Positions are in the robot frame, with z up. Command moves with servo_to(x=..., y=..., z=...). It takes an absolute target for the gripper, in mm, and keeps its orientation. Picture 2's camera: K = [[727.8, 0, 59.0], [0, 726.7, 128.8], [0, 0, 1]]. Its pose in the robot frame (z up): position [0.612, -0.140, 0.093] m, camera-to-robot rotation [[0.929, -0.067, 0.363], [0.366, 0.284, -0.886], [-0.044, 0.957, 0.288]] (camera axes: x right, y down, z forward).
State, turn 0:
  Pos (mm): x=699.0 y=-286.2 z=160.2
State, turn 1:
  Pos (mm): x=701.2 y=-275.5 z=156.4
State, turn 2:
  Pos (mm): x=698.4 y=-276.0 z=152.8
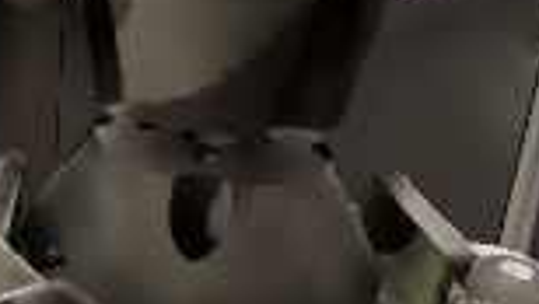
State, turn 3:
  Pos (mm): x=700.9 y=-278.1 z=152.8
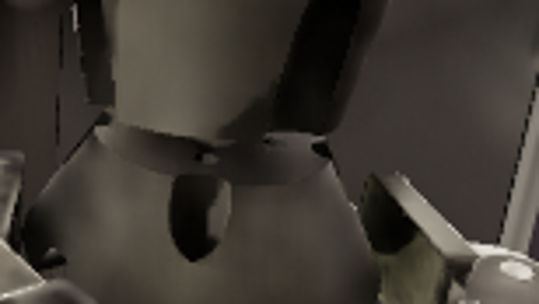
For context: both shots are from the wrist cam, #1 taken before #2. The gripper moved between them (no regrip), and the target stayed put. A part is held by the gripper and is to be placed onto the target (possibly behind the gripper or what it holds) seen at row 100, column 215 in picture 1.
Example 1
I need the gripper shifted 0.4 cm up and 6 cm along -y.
servo_to(x=700.9, y=-338.1, z=156.8)
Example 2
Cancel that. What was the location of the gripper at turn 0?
x=699.0 y=-286.2 z=160.2
